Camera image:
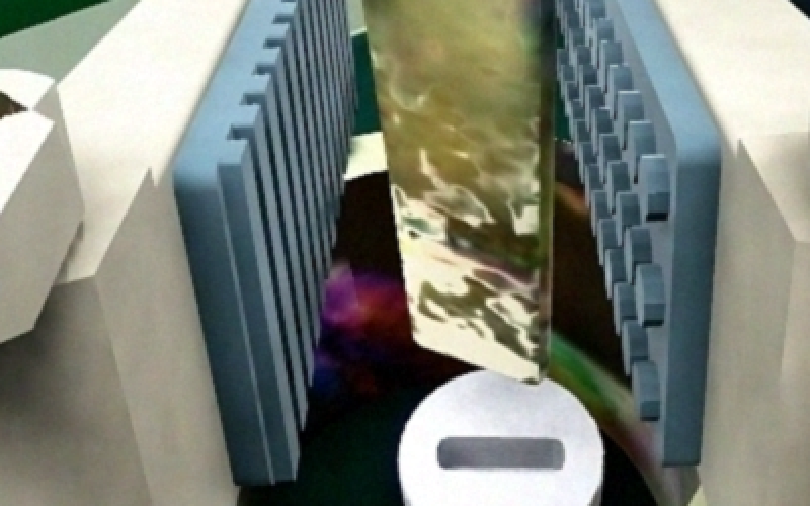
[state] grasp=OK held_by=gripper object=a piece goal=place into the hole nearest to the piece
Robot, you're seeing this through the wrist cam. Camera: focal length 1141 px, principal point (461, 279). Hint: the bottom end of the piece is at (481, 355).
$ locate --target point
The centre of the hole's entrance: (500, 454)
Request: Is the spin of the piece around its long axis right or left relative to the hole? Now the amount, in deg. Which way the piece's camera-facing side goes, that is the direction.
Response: 22° left
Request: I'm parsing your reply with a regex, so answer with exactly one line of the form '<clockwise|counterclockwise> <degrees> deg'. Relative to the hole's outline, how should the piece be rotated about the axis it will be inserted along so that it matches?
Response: counterclockwise 22 deg
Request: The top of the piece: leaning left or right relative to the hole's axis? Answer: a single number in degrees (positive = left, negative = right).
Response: 0
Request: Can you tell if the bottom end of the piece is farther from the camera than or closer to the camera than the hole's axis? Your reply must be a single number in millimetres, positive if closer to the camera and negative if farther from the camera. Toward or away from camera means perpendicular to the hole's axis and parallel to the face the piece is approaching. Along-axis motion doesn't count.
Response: 0
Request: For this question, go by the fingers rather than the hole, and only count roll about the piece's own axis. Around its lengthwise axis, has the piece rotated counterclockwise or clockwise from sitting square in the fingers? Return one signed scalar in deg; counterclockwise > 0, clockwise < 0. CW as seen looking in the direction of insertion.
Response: -26
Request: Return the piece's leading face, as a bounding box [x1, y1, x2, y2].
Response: [416, 323, 548, 389]
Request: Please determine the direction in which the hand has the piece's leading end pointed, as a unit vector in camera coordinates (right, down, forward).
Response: [0.05, 0.60, 0.80]
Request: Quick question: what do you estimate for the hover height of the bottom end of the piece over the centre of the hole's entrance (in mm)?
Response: 29
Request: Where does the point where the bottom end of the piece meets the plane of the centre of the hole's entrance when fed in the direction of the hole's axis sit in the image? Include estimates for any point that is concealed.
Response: (487, 457)
